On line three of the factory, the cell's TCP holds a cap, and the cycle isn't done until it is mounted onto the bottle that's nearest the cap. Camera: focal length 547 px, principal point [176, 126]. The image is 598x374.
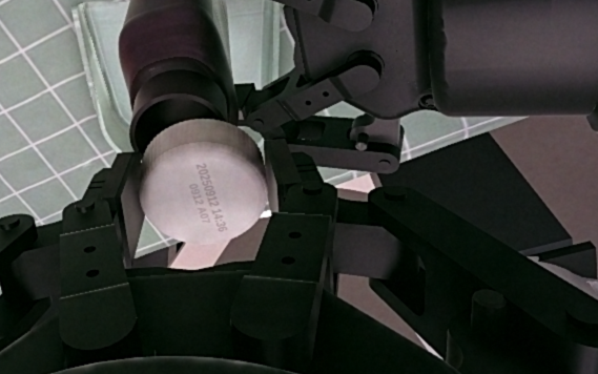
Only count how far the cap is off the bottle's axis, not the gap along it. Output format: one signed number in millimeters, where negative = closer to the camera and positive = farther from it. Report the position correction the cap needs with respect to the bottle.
-5.9
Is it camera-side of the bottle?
No.
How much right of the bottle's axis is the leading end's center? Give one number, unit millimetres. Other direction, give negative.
+8.5
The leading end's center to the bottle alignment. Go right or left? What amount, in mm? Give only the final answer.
8.5 mm left
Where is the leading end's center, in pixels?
[202, 169]
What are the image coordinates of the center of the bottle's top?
[178, 136]
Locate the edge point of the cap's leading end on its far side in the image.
[200, 215]
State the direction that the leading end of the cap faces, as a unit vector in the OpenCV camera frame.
[0.02, -0.54, 0.84]
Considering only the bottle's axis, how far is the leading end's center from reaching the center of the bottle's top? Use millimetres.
10.8 mm
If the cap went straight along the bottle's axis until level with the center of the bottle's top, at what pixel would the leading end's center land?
[202, 150]
